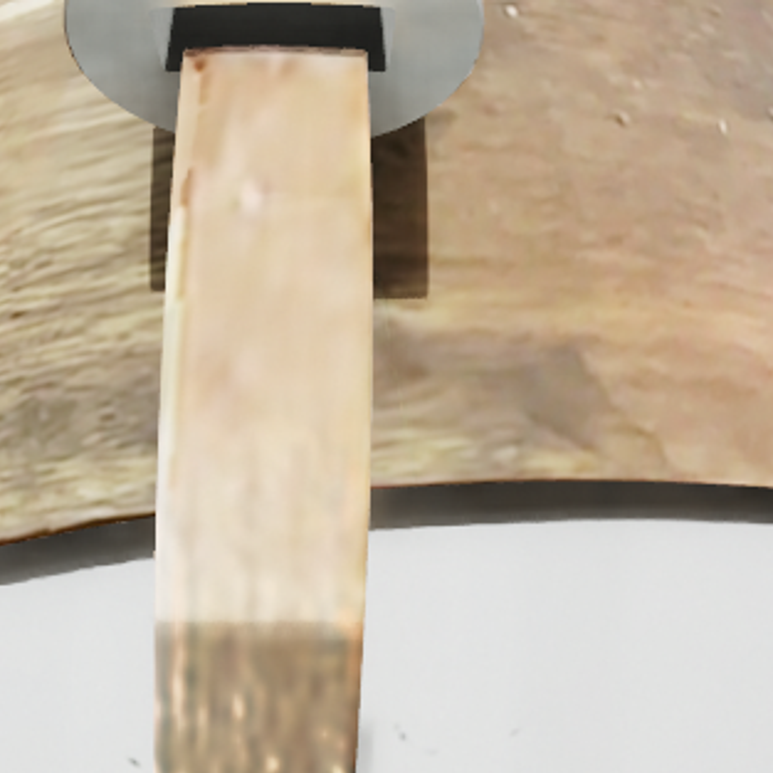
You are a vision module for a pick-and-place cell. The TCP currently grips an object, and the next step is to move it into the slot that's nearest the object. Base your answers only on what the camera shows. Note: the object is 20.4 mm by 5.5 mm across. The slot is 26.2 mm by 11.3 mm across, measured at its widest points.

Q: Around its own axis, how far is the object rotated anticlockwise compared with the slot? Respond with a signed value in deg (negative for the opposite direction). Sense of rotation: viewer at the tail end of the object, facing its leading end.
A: -1
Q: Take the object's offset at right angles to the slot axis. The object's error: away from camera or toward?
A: Away from the camera.
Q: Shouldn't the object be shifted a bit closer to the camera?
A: Yes
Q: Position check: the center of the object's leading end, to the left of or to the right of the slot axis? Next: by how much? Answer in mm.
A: right, 0.3 mm
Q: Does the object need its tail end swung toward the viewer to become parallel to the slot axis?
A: yes
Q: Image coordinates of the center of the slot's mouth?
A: [273, 36]
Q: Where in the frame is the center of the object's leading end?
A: [275, 58]
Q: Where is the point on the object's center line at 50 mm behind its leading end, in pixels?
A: [265, 433]
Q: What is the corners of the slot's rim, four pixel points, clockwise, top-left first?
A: [147, 9], [397, 7], [387, 72], [163, 72]
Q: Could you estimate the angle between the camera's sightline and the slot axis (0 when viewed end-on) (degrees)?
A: 40°
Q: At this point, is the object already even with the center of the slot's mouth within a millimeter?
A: yes
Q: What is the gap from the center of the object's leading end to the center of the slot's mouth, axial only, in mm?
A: 0.4 mm
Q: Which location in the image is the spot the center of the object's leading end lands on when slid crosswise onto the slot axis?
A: [273, 38]
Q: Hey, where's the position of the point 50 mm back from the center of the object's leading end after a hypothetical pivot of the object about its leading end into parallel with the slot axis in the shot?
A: [264, 419]
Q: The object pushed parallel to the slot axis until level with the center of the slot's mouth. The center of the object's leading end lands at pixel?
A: [275, 56]
